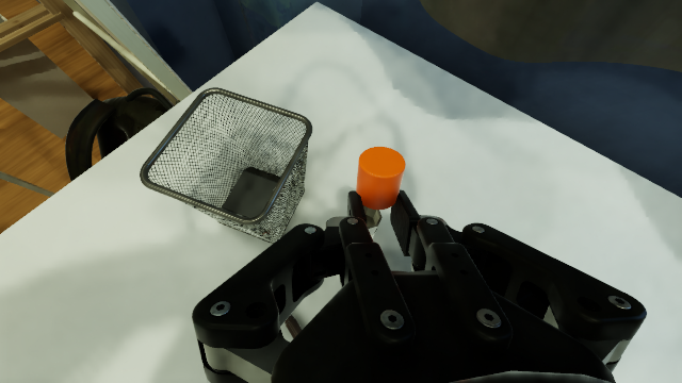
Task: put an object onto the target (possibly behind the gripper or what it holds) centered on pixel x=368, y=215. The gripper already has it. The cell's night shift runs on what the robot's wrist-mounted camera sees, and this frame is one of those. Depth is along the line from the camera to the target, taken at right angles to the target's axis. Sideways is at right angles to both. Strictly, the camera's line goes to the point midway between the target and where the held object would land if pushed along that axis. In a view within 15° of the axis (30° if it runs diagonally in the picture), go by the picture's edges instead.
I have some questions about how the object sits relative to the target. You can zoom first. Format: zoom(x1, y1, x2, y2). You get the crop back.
zoom(320, 140, 440, 260)
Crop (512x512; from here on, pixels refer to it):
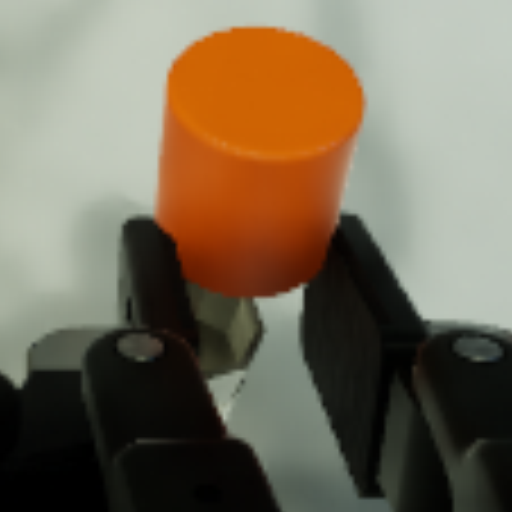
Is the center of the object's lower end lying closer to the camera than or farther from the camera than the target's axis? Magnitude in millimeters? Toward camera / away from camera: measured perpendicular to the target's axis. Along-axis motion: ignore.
0 mm
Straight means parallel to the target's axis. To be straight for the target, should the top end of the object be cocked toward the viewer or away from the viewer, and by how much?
Toward the viewer, 17°
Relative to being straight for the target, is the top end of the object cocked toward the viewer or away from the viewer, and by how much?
Away from the viewer, 17°
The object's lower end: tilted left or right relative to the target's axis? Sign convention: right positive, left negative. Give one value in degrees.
7
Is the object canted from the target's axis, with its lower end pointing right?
yes
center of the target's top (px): [208, 323]
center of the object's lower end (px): [241, 232]
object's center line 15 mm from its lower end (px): [254, 154]
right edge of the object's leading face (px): [329, 256]
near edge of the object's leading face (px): [215, 297]
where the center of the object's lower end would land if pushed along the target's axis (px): [209, 325]
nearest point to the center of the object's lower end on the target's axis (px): [240, 231]
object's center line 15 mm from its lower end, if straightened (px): [258, 185]
